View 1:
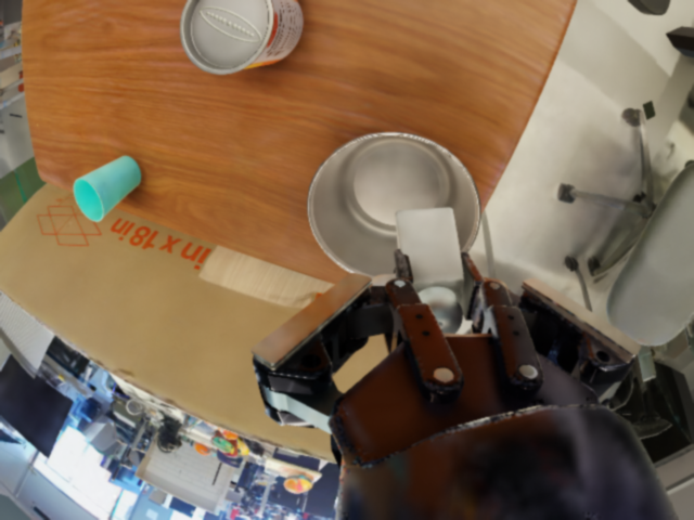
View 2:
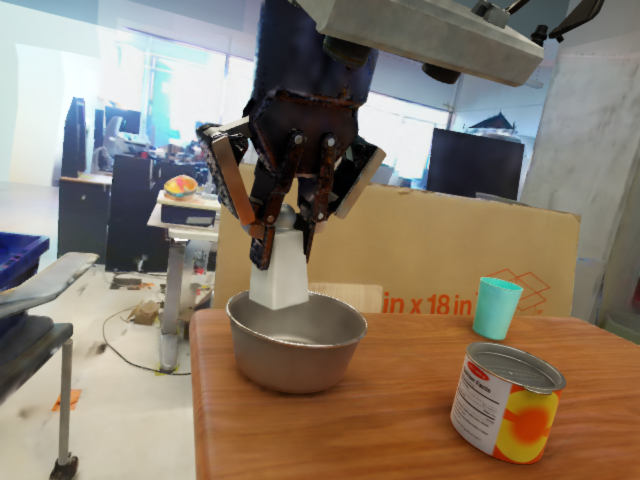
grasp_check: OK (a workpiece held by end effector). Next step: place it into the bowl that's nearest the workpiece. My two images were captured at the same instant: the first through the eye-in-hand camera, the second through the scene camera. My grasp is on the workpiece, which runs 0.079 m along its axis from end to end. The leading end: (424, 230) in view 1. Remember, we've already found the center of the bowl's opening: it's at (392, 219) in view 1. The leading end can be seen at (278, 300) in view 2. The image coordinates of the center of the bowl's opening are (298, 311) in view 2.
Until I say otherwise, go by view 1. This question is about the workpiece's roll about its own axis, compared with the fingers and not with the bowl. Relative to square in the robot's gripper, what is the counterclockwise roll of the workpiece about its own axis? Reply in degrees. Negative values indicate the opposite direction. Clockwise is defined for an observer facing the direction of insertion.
+8
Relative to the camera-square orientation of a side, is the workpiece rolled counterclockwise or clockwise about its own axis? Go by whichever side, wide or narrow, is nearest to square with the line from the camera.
clockwise
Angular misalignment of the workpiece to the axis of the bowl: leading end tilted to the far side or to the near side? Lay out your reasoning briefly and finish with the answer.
Leading end at (424, 230)
50 mm back along its center line: (433, 290)
If it were straight, that would be at (424, 283)
The difference has a component of 7.1 px to the far side
At about 1.44 px/mm, that's 7.1 / 1.44 = 4.9 mm
Its tail end leans asin(4.9 / 50) = 6° that way, so its leading end points to the near side
=> near side
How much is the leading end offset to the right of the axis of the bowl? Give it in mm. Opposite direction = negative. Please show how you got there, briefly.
Leading end at (424, 230), bowl at (392, 219)
Gap along the axis ≈ 11.5 mm
Pushed straight in, it lands at (423, 221)
Its miss has a component of 31.4 px right
Scale that way ≈ 1.49 px/mm
Offset = 31.4 / 1.49 = 21.1 mm
=> +21.1
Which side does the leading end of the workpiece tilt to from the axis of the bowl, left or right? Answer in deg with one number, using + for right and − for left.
-6
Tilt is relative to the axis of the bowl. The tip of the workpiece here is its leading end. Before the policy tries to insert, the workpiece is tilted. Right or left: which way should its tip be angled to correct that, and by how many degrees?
Right, 6 degrees
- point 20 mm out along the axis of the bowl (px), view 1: (390, 235)
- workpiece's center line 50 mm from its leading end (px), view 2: (279, 239)
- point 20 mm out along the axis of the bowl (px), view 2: (302, 289)
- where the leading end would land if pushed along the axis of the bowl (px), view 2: (276, 313)
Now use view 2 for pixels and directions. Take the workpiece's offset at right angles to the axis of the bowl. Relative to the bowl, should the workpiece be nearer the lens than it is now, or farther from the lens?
Farther
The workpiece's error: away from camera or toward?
Toward the camera.
